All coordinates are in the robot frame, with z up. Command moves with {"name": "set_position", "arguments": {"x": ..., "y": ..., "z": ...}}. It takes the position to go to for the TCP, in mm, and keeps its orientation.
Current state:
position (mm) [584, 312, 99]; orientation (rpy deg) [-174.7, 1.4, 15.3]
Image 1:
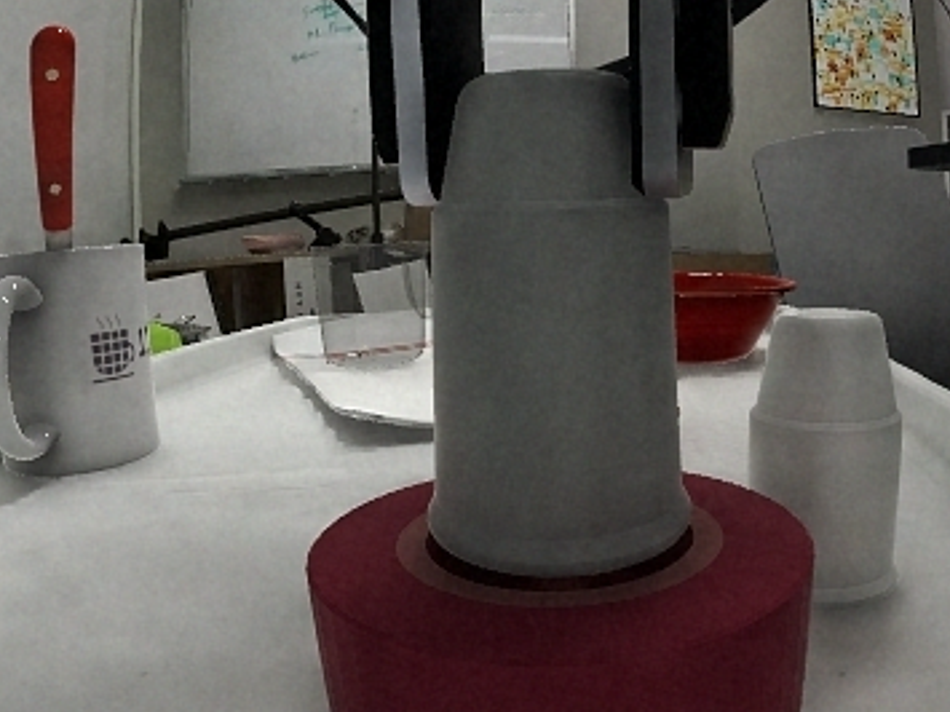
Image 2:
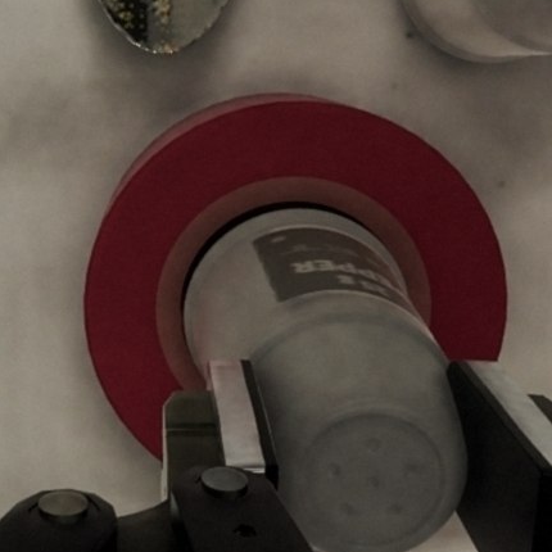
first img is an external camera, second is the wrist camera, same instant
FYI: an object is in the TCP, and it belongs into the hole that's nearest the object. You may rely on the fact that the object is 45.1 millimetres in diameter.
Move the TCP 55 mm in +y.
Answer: {"name": "set_position", "arguments": {"x": 584, "y": 367, "z": 99}}
